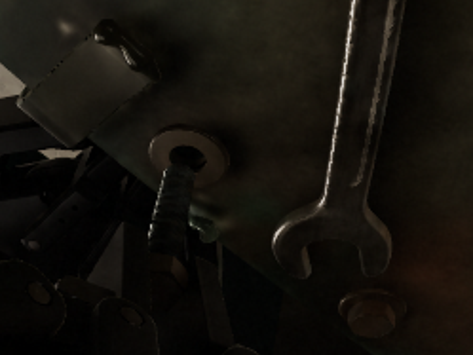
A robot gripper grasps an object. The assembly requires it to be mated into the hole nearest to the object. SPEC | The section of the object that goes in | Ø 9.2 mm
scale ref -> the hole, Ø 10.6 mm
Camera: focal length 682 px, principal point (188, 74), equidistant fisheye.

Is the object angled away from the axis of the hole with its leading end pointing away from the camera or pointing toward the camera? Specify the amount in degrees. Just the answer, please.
Away, 9°
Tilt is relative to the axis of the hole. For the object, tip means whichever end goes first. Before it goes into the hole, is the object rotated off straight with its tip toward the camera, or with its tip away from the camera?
It's rotated with its tip away from the camera.
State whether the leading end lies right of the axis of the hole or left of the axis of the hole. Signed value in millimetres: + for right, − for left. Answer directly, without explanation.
-0.7
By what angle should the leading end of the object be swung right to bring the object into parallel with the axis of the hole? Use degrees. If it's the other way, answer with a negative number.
4
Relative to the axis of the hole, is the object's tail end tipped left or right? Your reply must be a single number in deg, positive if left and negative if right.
-4
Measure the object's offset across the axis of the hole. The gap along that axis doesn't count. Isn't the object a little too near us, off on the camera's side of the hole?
No
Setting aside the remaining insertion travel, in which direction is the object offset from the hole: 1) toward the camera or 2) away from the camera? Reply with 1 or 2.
2
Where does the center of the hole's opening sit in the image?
(187, 159)
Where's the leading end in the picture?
(179, 174)
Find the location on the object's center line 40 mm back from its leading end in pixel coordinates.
(157, 273)
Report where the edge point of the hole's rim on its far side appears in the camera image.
(183, 171)
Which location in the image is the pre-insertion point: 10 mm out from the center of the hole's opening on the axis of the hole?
(179, 183)
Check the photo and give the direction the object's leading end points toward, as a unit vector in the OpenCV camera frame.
[0.12, -0.48, 0.87]
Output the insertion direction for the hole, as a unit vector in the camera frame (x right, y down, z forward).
[0.23, -0.58, 0.78]
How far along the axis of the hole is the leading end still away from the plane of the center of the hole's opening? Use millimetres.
4.7 mm
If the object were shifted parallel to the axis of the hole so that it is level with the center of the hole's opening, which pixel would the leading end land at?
(183, 163)
